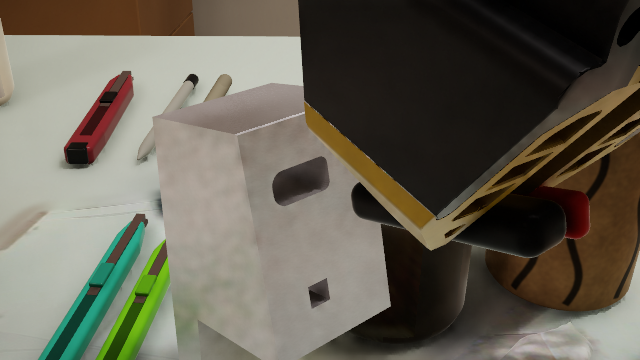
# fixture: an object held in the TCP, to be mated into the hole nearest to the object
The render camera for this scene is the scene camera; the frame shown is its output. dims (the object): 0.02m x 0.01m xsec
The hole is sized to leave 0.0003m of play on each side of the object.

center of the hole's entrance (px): (301, 181)
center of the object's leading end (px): (374, 190)
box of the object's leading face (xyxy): [347, 165, 401, 213]
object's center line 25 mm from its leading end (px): (450, 204)
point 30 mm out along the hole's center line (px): (371, 200)
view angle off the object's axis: 45 deg
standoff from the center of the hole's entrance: 0.0317 m
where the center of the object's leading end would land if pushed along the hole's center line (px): (299, 171)
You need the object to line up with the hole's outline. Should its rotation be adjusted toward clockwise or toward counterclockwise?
It should be adjusted toward counterclockwise.
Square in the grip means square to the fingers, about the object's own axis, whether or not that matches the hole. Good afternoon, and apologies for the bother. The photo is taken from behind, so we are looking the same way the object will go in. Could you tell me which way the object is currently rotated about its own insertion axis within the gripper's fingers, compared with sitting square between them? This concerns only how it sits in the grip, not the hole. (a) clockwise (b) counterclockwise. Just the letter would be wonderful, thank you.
b
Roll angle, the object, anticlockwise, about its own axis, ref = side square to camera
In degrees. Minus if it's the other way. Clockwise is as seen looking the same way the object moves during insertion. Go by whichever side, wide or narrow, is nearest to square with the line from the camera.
24
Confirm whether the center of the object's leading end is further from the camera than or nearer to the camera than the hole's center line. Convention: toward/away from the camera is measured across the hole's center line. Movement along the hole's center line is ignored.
nearer
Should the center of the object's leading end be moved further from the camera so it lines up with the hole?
yes
